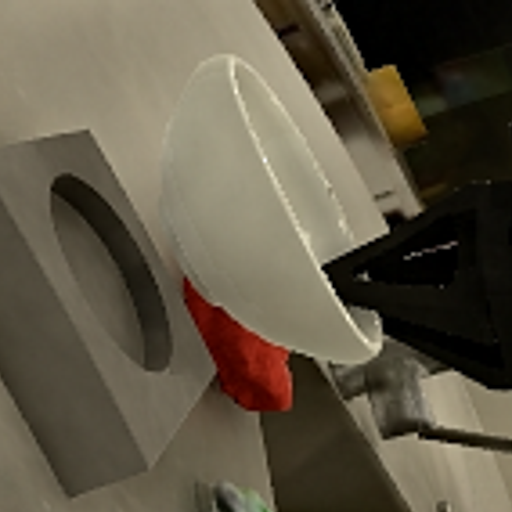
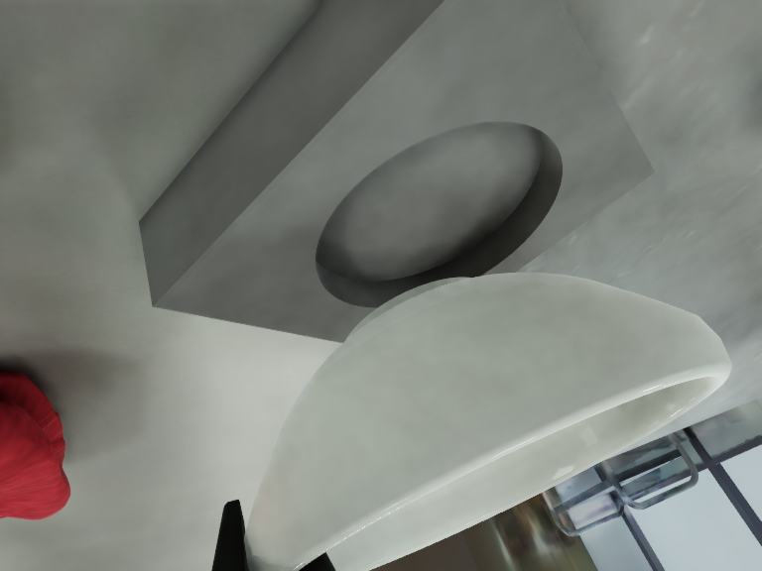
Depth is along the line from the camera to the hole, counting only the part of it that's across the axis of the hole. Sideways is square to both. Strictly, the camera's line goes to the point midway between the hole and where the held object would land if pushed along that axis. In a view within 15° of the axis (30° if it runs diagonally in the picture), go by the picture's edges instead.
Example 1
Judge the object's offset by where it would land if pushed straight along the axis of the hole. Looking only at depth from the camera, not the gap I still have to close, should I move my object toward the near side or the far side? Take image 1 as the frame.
Toward the near side.
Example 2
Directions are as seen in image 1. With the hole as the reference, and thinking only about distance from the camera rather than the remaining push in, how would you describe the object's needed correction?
Closer to the camera
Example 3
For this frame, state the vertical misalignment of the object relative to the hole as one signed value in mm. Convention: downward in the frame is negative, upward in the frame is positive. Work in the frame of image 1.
-4 mm
